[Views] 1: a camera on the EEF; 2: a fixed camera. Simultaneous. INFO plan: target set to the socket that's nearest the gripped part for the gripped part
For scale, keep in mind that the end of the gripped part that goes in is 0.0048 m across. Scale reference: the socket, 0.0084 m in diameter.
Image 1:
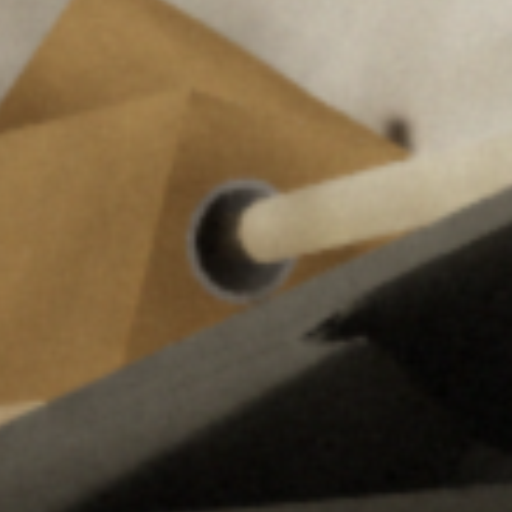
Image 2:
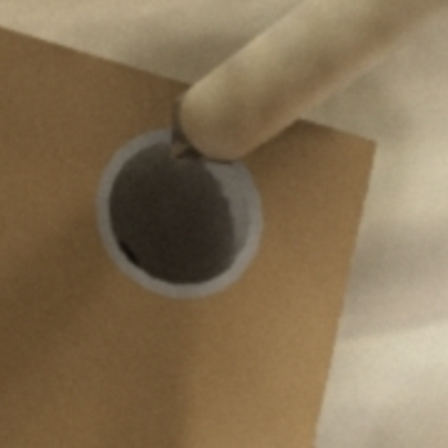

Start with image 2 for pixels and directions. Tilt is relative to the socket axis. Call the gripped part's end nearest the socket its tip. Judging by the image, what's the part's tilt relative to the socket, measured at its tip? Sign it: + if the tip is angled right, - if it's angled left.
-3°

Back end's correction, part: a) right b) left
b

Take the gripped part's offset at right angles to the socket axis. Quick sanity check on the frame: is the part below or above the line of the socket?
Above

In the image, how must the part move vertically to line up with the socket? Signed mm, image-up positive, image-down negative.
-3.4 mm

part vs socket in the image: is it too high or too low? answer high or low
high
